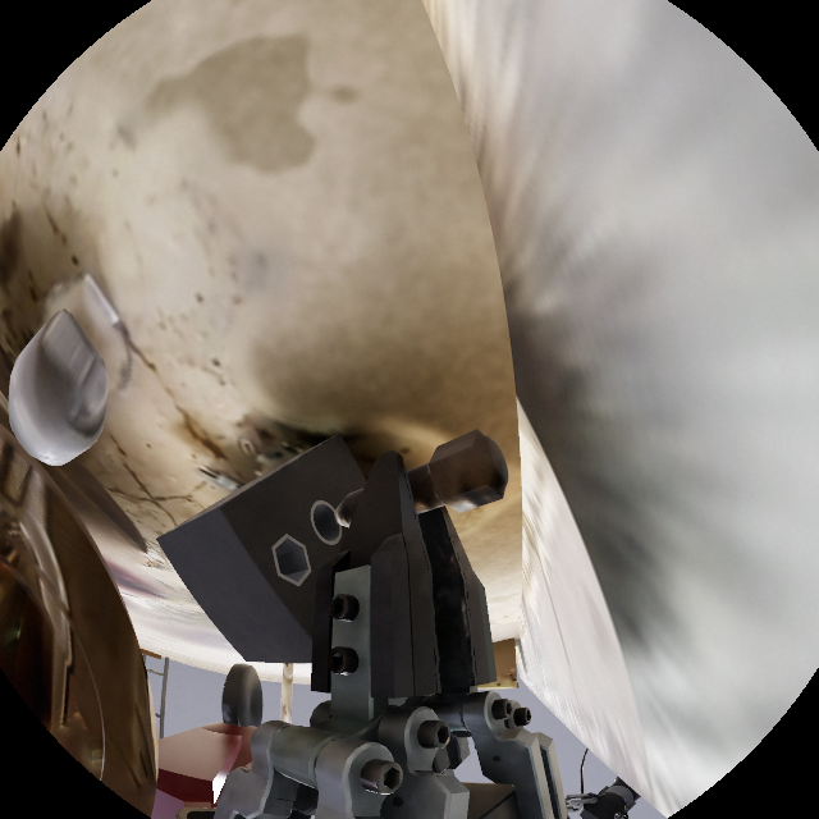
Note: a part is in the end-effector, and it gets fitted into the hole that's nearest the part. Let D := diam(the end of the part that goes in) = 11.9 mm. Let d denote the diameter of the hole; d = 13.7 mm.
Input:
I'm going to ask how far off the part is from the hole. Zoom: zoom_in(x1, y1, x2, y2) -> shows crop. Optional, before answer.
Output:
zoom_in(240, 410, 500, 670)
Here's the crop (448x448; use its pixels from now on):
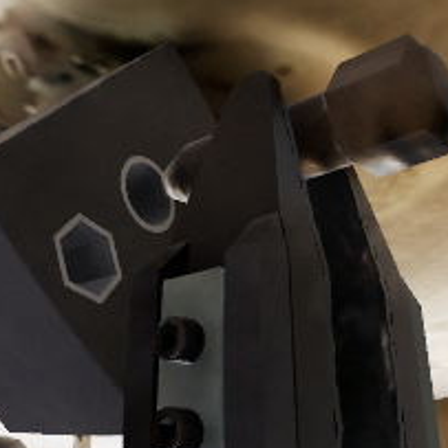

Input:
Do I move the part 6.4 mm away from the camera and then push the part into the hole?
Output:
Not yet. Tilt the part's back end 2° up in the image and 10° away from the camera, pivoting on its leading end. Then make that move, and guide it straight in.
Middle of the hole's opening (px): (148, 193)
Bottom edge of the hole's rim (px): (161, 225)
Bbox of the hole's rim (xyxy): [125, 161, 170, 226]
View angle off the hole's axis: 53°
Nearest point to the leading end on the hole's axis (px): (188, 178)
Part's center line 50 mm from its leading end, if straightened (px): (426, 78)
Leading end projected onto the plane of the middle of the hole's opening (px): (130, 199)
